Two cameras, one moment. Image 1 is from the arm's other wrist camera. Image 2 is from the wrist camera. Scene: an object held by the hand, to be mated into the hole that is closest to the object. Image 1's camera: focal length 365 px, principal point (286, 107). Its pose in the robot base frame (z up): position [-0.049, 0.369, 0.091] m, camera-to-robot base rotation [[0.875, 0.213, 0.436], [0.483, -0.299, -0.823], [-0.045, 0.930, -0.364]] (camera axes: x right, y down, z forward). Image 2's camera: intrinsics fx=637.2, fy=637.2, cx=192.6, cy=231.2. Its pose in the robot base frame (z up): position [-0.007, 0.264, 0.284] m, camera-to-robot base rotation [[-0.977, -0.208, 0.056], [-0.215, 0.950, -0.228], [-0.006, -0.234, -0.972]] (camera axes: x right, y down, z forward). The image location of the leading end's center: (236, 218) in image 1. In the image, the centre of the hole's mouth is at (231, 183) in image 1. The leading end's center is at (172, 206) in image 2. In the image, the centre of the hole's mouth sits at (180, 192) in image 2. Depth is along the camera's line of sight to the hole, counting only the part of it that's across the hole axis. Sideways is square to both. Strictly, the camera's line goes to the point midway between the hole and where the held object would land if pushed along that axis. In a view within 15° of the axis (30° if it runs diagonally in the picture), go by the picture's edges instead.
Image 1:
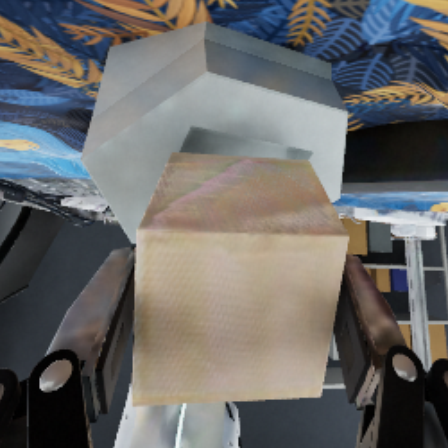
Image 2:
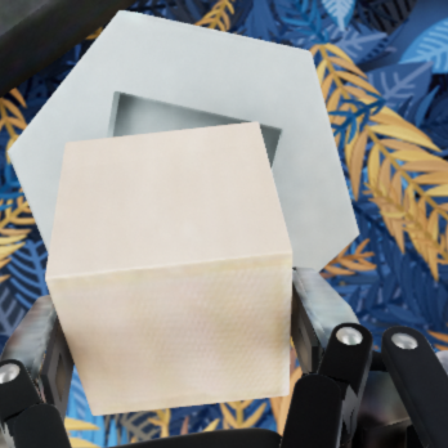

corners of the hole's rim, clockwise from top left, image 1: (191, 125), (314, 151), (260, 225), (150, 214)
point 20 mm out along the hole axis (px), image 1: (236, 218)
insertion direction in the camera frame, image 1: [-0.22, -0.63, 0.74]
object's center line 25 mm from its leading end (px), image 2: (175, 258)
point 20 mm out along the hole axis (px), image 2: (172, 207)
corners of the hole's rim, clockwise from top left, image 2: (114, 90), (283, 128), (242, 287), (87, 250)
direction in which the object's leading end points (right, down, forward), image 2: [-0.06, -0.66, 0.74]
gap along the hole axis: 0.0198 m
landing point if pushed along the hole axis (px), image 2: (180, 192)
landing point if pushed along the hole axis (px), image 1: (232, 183)
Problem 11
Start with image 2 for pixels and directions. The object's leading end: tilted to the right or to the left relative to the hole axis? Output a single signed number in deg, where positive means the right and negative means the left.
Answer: -20
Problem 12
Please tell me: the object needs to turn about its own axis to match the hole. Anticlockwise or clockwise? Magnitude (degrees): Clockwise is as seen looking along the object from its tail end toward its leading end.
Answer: 16 deg clockwise
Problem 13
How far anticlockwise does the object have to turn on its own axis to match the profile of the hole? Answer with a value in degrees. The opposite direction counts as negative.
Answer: -16
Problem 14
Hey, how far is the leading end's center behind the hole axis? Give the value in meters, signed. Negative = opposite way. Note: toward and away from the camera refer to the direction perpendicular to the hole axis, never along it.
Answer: 0.0000
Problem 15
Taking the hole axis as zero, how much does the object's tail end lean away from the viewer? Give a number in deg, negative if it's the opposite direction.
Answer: +17
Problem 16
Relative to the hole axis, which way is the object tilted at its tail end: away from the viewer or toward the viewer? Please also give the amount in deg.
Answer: 17 deg away
